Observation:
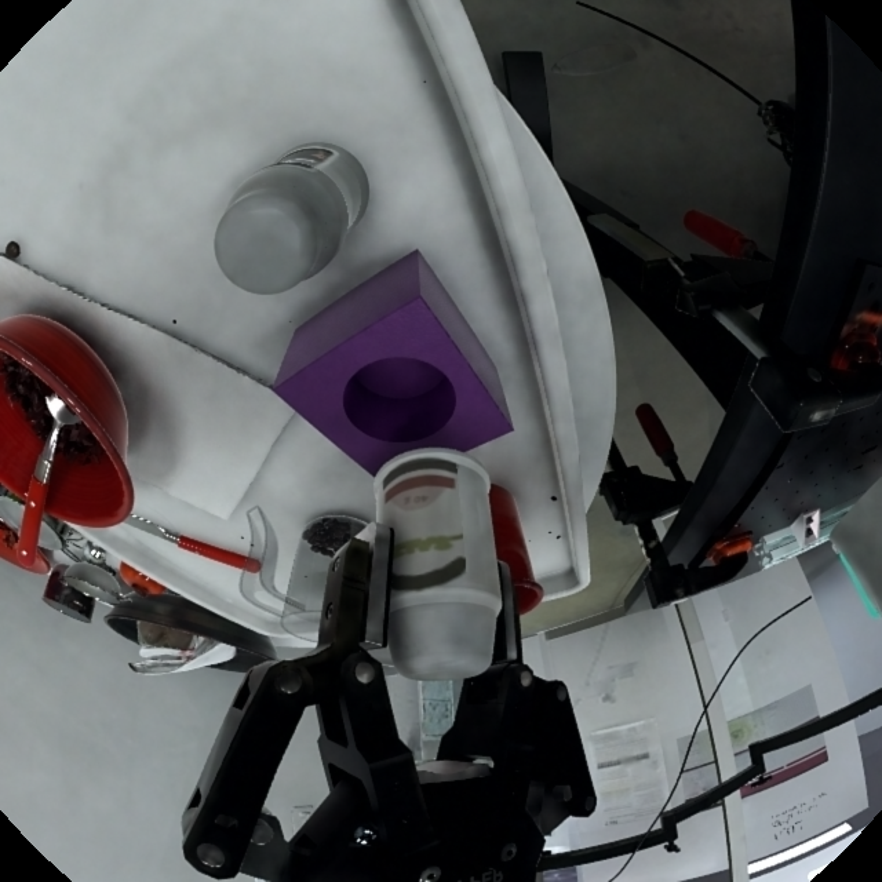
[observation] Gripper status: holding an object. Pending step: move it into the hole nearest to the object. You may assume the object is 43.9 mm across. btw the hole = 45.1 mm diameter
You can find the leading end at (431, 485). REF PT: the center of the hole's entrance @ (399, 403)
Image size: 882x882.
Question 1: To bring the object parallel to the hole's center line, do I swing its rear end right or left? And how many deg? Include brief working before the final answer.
Leading end at (431, 485)
50 mm back along its center line: (439, 610)
If it were straight, that would be at (441, 611)
The difference has a component of 1.8 px left
At about 3.2 px/mm, that's 1.8 / 3.2 = 0.6 mm
Its rear end leans asin(0.6 / 50) = 1° that way, so its leading end points right
Final answer: Right, 1 degree
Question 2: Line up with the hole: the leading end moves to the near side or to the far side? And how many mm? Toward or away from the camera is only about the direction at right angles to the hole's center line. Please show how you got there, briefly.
Leading end at (431, 485), hole at (399, 403)
Gap along the axis ≈ 27.9 mm
Pushed straight in, it lands at (428, 432)
Its miss has a component of 29.6 px to the far side
Scale that way ≈ 1.75 px/mm
Offset = 29.6 / 1.75 = 16.9 mm
Final answer: Near side, 16.9 mm
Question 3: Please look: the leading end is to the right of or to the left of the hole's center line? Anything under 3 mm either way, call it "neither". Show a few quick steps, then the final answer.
Leading end at (431, 485), hole at (399, 403)
Gap along the axis ≈ 27.9 mm
Pushed straight in, it lands at (428, 432)
Its miss has a component of 28.0 px right
Scale that way ≈ 2.43 px/mm
Offset = 28.0 / 2.43 = 11.5 mm
Final answer: Right
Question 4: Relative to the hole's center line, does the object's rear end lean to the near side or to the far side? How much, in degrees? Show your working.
Leading end at (431, 485)
50 mm back along its center line: (439, 610)
If it were straight, that would be at (441, 611)
The difference has a component of 0.7 px to the near side
At about 0.98 px/mm, that's 0.7 / 0.98 = 0.7 mm
Its rear end leans asin(0.7 / 50) = 1° that way, so its leading end points to the far side
Final answer: Near side, 1 degree
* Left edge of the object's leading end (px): (374, 486)
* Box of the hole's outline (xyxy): [342, 357, 456, 442]
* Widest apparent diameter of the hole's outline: 113 px
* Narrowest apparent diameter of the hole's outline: 85 px
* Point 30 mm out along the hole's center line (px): (399, 462)
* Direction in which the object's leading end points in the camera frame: [-0.06, -0.72, 0.69]
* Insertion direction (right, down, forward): [-0.07, -0.73, 0.68]
